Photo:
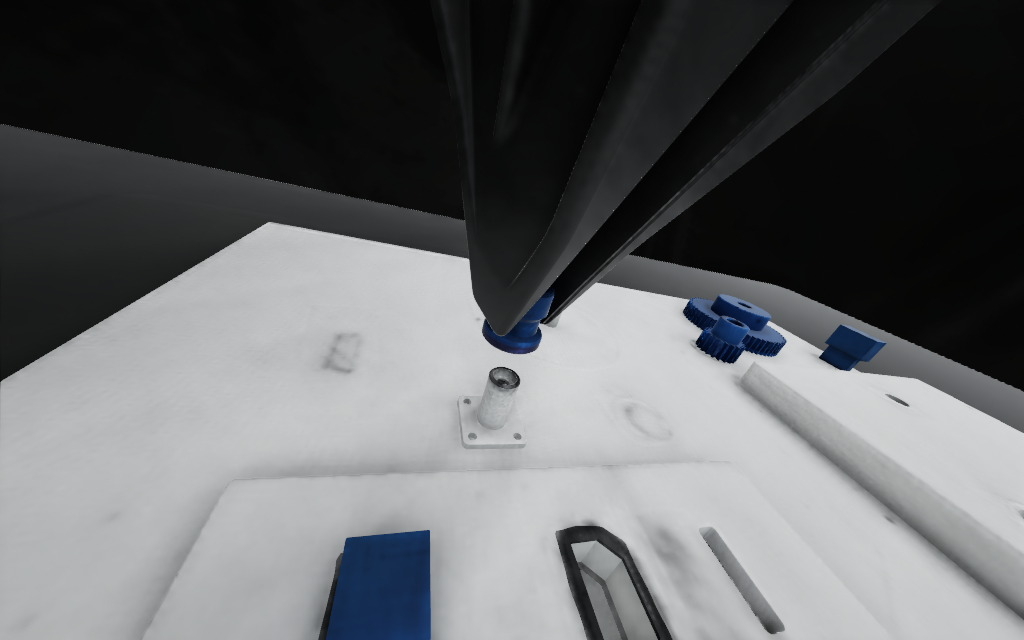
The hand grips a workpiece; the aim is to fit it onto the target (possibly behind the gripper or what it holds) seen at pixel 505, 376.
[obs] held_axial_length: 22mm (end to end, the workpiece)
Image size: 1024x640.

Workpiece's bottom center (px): [510, 337]
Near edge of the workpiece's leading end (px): [505, 353]
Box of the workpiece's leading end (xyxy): [481, 321, 538, 355]
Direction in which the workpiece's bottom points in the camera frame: [-0.25, 0.85, 0.46]
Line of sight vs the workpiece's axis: 59°
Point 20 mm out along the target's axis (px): [527, 309]
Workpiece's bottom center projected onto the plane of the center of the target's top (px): [499, 373]
